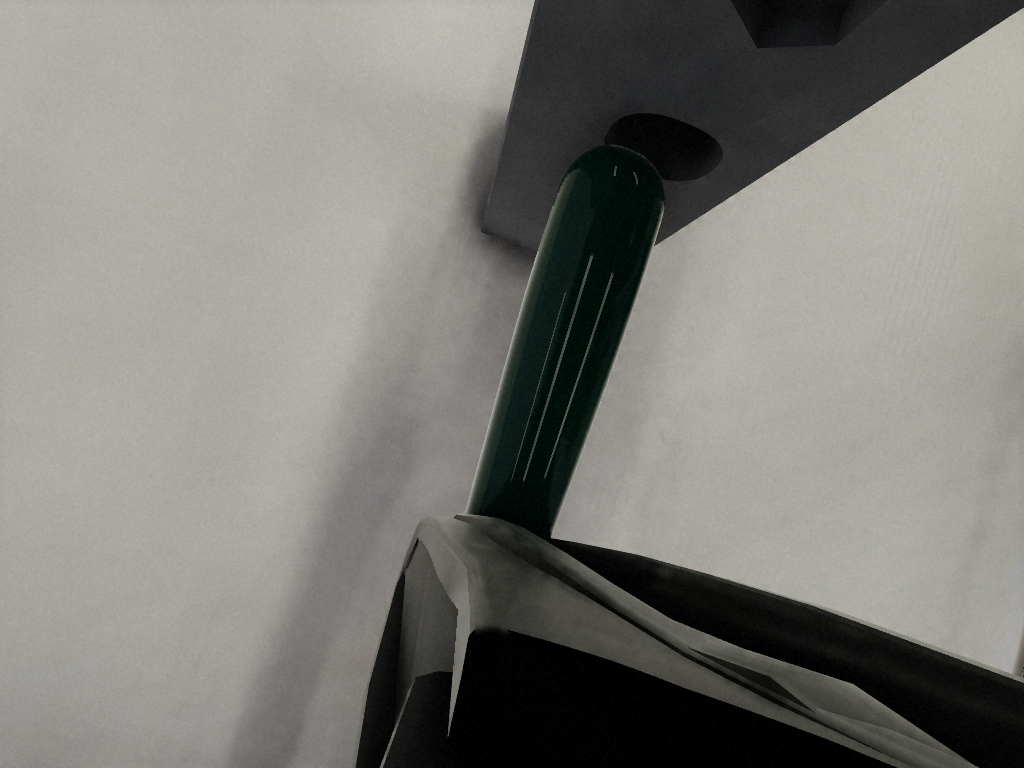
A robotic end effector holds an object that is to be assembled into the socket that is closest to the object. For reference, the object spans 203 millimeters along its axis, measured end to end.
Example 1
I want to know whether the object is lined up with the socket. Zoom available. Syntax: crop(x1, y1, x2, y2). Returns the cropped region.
crop(504, 70, 1024, 590)
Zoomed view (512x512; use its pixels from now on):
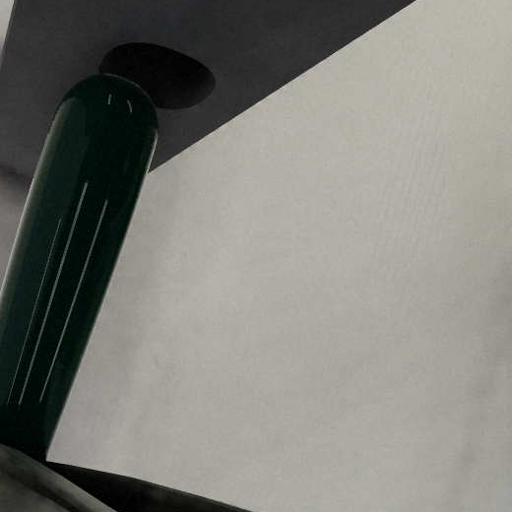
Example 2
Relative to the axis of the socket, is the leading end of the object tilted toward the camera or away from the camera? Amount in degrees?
2.8° toward
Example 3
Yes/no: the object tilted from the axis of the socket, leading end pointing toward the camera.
yes
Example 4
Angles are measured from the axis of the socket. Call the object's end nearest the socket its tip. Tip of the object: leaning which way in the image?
Right
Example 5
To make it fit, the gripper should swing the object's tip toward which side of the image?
Left
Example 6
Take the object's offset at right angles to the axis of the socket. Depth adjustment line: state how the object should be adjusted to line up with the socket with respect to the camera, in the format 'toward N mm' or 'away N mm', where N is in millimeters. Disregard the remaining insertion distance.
away 2 mm
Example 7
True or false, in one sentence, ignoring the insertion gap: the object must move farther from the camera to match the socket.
True, it must move farther from the camera.
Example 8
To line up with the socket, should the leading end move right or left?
right
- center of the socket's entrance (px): [155, 79]
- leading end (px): [119, 82]
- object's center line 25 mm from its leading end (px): [67, 246]
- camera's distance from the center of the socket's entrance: 7.5 cm
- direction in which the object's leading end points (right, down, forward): [0.30, -0.95, -0.02]
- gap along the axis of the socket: 0.003 m
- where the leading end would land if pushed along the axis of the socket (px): [124, 65]
